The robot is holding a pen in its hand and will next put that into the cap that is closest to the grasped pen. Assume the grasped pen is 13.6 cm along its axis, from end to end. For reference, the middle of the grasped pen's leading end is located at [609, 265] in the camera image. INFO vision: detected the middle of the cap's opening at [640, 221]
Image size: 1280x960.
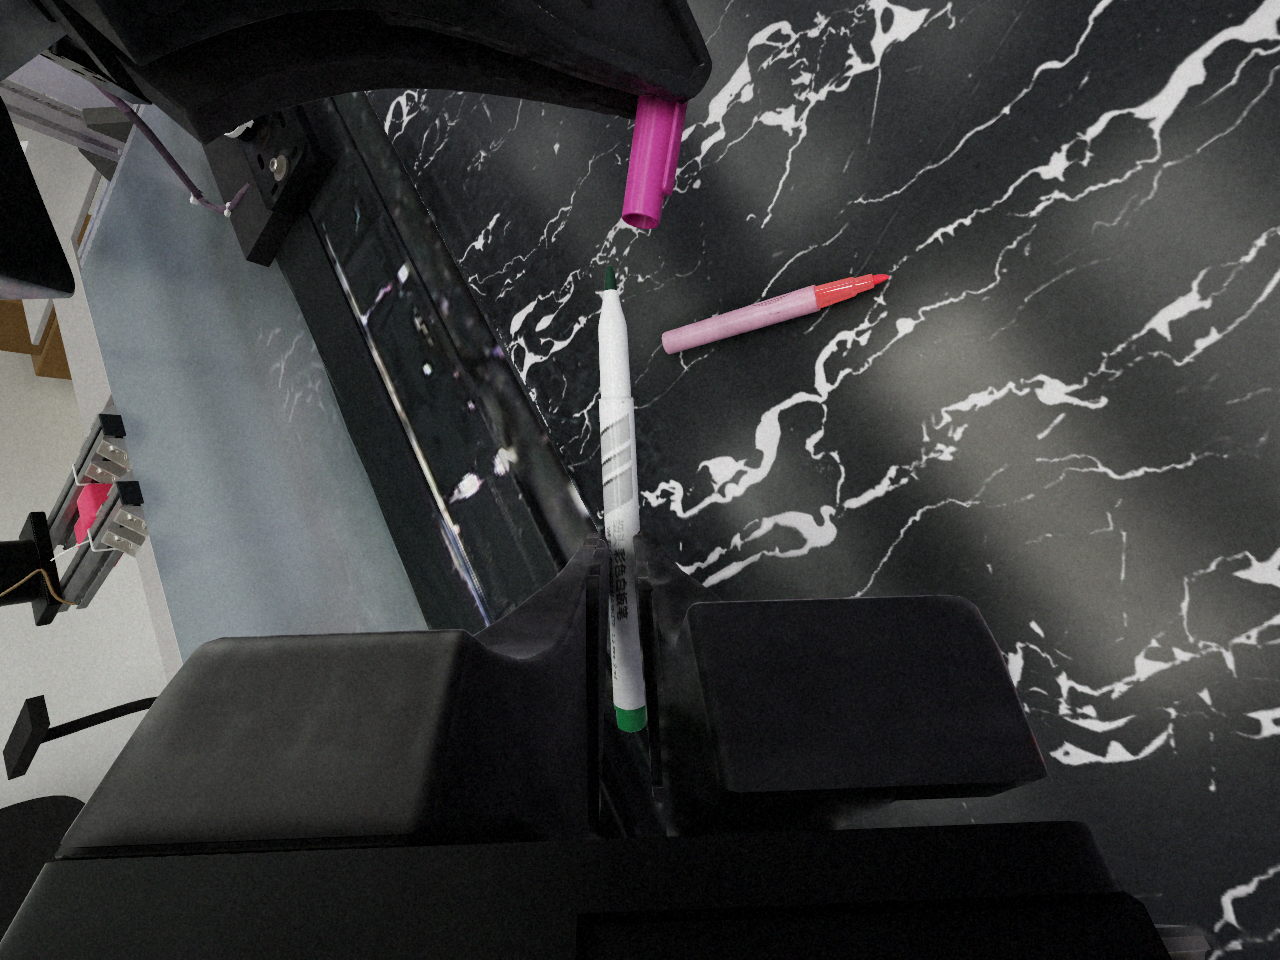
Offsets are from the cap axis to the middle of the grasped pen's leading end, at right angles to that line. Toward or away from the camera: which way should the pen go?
Away from the camera

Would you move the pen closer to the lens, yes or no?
No

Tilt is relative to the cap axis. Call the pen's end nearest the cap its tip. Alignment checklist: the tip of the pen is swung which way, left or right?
left

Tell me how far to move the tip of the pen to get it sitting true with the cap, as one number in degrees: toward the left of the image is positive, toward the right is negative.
-12°
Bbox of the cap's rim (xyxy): [624, 214, 656, 228]
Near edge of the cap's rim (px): [641, 215]
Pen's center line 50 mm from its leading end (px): [618, 447]
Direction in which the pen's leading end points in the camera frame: [-0.04, -0.99, -0.13]
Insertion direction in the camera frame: [0.16, -0.98, -0.12]
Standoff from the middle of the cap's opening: 14.9 mm
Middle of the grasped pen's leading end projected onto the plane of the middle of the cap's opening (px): [618, 209]
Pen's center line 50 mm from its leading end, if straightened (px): [582, 445]
